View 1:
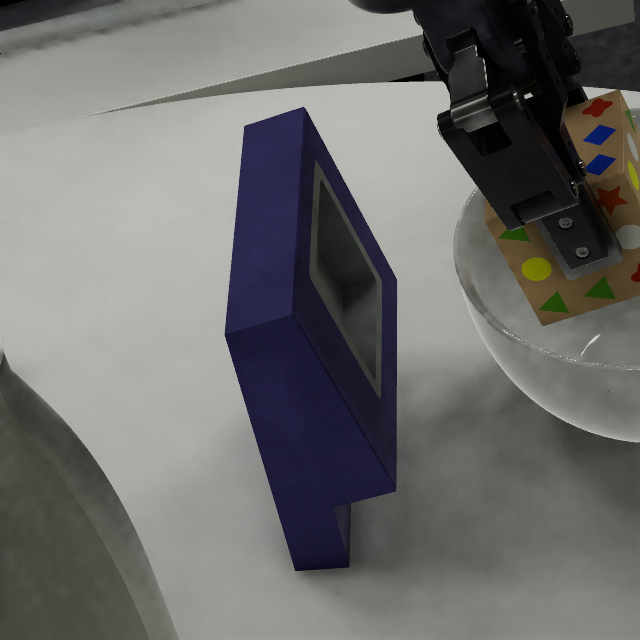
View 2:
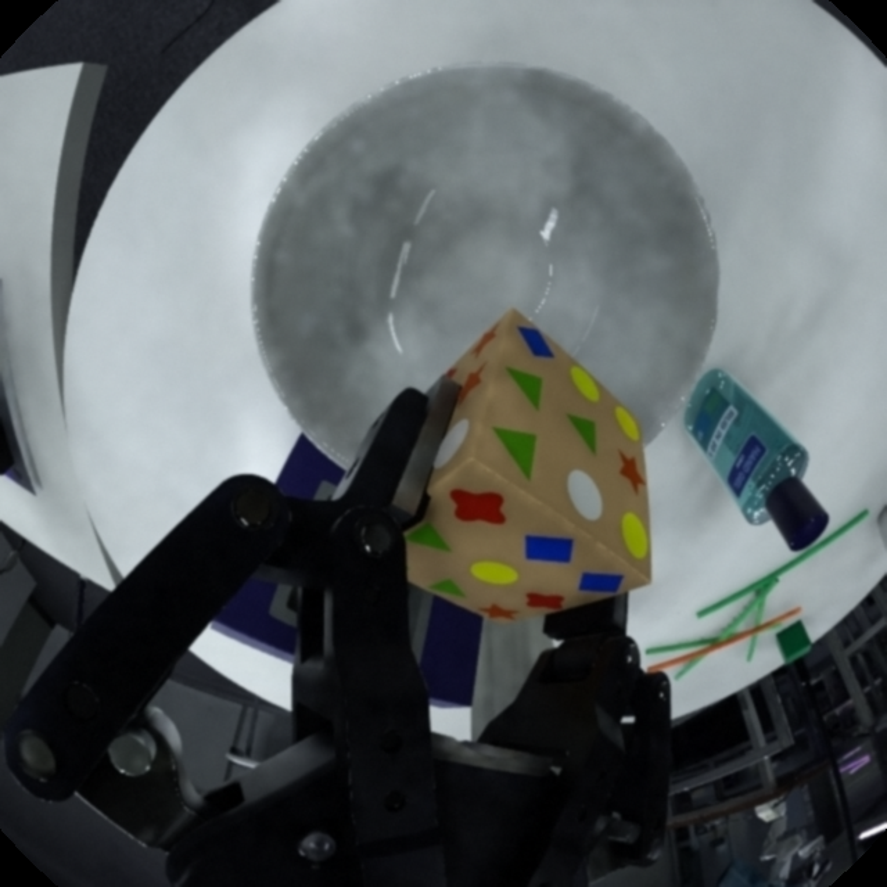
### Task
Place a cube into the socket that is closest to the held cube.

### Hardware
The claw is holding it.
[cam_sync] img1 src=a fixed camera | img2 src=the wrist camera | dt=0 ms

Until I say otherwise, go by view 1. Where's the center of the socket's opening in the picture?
(347, 279)
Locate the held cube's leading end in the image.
(511, 231)
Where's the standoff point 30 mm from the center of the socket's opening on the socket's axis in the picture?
(420, 257)
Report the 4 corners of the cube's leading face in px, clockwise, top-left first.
(483, 135), (537, 240), (540, 328), (482, 221)
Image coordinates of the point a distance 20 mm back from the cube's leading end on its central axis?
(561, 214)
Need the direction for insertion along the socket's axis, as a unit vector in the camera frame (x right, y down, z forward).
[-0.92, 0.27, 0.29]
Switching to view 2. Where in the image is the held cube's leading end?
(452, 516)
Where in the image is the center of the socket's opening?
(366, 573)
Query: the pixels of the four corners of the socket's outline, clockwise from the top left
(328, 493), (432, 544), (410, 655), (284, 608)
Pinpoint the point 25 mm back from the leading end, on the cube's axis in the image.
(503, 484)
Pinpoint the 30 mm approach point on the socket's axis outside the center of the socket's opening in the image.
(397, 552)
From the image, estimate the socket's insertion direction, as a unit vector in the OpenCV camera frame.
[-0.54, 0.52, 0.66]
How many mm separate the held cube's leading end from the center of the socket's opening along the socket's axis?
66.2 mm
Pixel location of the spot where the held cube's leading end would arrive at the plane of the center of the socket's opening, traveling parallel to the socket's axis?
(368, 574)
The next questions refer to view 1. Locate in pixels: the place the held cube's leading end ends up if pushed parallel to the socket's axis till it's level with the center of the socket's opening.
(347, 280)
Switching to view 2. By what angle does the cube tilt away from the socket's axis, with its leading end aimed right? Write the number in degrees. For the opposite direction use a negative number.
0.3
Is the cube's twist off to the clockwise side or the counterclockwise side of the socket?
clockwise
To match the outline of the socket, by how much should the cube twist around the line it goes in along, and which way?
Anticlockwise, 3.8°.
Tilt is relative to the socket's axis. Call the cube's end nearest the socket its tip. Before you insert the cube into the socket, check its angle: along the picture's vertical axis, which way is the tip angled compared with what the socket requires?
Up
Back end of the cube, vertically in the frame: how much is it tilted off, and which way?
3.3°, down
